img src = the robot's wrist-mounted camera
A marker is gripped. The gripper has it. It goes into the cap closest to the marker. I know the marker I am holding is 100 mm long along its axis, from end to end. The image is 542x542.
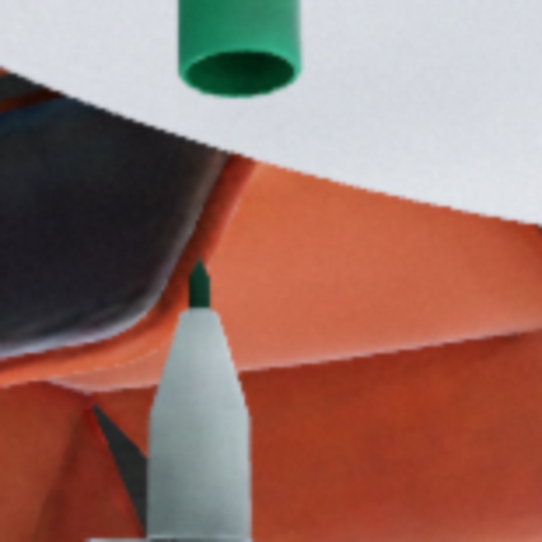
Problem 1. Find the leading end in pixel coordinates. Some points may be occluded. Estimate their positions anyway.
(199, 255)
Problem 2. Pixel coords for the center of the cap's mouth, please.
(240, 74)
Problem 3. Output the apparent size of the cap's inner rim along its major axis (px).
108
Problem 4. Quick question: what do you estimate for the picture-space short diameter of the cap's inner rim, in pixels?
45
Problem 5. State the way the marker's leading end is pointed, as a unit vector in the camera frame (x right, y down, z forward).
[0.04, -0.98, 0.21]
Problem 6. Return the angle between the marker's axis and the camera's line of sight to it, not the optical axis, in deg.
74.6
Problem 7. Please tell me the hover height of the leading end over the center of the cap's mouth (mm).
17
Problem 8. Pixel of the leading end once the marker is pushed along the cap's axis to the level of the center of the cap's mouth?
(199, 74)
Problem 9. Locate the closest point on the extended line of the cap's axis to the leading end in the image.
(241, 254)
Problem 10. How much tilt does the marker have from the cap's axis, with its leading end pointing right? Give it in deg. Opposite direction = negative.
+0.3
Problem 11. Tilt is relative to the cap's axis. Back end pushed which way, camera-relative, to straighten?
Toward the camera.
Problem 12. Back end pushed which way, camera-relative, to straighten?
Toward the camera.
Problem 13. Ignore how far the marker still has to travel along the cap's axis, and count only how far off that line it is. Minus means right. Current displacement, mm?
4 mm
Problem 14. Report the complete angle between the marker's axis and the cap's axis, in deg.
4.8
